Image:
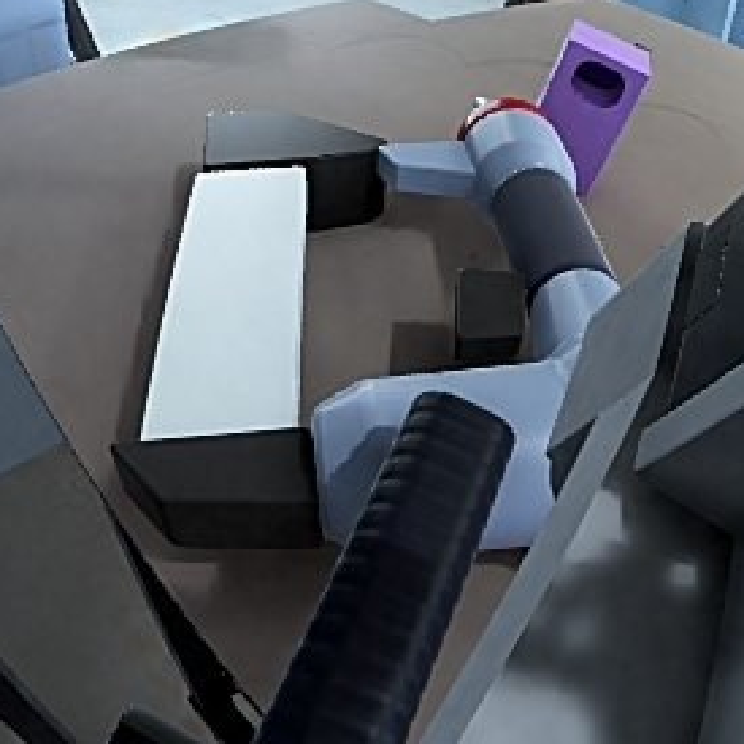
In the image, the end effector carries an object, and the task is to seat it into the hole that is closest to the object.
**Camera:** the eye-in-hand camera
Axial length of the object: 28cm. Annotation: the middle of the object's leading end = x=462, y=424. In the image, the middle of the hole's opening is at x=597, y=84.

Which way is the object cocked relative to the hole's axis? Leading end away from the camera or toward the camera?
Toward
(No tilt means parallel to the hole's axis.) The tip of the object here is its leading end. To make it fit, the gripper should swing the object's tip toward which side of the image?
Left
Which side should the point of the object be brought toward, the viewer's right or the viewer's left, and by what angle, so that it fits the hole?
The viewer's left, 4°
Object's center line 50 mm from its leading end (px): x=398, y=582
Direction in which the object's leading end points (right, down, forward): [0.32, -0.63, 0.71]
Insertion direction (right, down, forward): [0.25, -0.61, 0.75]
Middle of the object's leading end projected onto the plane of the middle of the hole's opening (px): x=561, y=73
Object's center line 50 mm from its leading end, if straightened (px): x=414, y=582
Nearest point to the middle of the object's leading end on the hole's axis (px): x=541, y=448
